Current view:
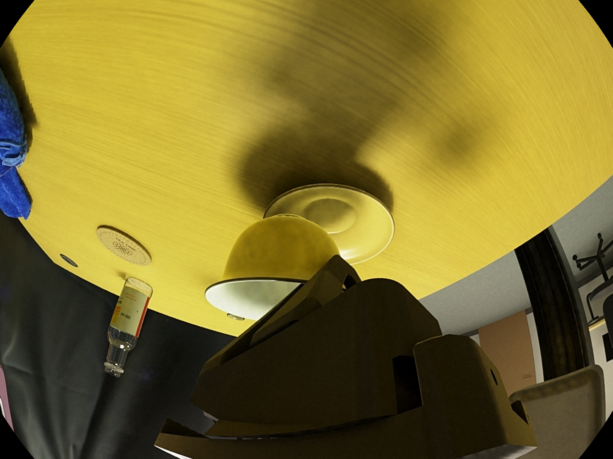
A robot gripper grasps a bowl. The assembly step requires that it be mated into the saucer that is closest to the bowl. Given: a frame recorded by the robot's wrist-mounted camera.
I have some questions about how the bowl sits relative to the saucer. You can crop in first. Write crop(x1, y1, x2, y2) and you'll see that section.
crop(130, 0, 480, 350)
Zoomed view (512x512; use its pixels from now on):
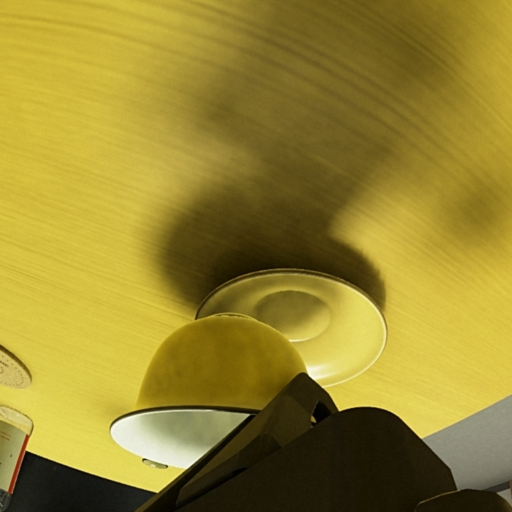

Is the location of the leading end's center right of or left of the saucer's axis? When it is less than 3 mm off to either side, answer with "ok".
Left

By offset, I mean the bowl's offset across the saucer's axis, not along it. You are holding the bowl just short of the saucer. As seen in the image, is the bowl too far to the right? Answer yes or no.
No

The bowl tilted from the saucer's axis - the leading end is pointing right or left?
Left

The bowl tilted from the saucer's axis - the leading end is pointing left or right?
Left

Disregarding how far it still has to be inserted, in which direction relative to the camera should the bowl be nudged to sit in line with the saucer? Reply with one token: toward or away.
away

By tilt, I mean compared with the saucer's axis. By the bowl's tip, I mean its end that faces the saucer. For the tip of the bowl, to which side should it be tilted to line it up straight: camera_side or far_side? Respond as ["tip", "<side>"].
["tip", "far_side"]

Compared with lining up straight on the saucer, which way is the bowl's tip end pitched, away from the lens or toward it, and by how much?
Toward the lens, 3°
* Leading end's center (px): (231, 333)
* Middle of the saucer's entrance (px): (290, 343)
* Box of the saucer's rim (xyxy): [197, 275, 382, 389]
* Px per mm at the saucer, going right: 2.0
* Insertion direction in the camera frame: [0.09, -0.79, 0.60]
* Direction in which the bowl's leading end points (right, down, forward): [0.01, -0.83, 0.55]
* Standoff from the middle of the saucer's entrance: 4.1 mm
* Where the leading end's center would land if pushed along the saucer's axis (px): (232, 327)
